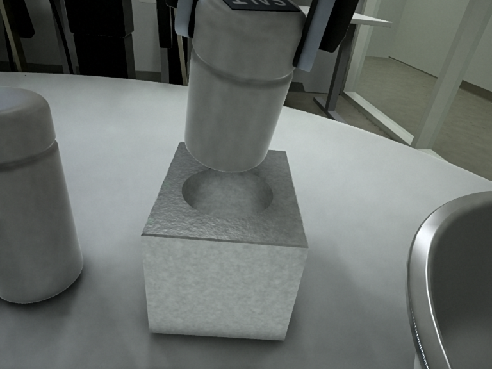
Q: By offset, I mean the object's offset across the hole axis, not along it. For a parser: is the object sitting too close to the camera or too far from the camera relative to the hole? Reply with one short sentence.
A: It is too far from the camera.
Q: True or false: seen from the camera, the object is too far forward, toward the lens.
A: False
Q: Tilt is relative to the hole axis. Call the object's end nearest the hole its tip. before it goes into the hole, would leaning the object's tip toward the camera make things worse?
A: no
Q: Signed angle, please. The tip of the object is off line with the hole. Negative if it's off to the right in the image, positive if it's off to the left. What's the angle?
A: 6°
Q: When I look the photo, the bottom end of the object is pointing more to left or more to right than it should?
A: left
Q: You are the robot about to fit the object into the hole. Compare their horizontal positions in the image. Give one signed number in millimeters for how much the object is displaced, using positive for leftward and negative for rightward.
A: +2 mm
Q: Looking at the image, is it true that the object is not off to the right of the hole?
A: Yes
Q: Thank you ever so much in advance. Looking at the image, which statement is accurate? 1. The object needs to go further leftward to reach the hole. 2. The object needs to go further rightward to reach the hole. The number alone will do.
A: 2
